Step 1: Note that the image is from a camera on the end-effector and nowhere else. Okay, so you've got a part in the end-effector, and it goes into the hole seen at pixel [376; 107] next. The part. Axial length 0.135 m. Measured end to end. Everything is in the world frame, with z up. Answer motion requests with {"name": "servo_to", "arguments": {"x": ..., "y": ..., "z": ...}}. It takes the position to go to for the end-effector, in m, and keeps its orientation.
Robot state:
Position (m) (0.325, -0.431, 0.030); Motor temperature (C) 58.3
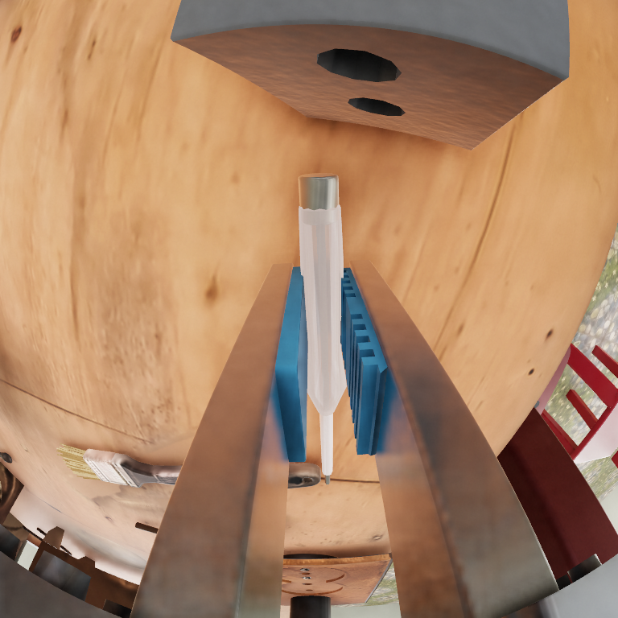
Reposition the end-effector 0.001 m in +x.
{"name": "servo_to", "arguments": {"x": 0.326, "y": -0.431, "z": 0.030}}
